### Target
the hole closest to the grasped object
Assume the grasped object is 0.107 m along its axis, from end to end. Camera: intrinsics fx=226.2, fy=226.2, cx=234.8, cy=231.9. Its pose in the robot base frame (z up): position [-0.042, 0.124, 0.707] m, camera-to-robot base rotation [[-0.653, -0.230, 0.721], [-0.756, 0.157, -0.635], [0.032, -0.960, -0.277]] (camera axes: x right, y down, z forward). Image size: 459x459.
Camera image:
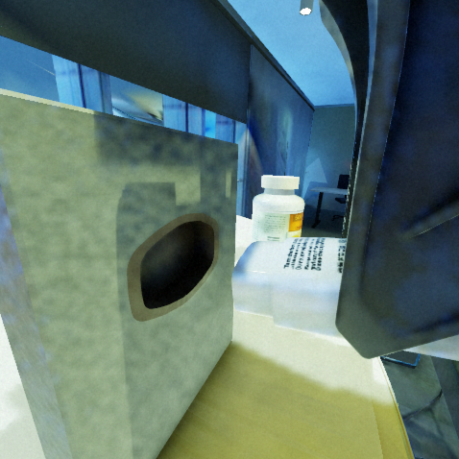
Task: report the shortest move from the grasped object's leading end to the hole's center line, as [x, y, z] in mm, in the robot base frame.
[-9.5, 20.5, 10.5]
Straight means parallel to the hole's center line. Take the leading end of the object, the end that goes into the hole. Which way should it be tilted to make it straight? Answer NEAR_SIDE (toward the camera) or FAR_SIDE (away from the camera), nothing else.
NEAR_SIDE
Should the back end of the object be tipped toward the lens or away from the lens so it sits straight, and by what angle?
Away from the lens, 4°
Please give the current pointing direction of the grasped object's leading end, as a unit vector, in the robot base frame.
[0.90, 0.42, -0.13]
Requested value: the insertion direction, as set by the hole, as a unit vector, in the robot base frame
[0.91, 0.42, 0.00]
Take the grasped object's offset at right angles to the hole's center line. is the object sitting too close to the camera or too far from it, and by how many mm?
too far from the camera, 24.9 mm
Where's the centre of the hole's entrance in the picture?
[185, 260]
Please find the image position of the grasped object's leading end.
[251, 272]
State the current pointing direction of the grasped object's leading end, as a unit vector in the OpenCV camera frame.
[-0.91, -0.01, 0.42]
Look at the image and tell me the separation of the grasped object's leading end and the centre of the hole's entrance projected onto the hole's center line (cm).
1.79 cm
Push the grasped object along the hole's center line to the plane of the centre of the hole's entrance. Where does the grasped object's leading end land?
[215, 264]
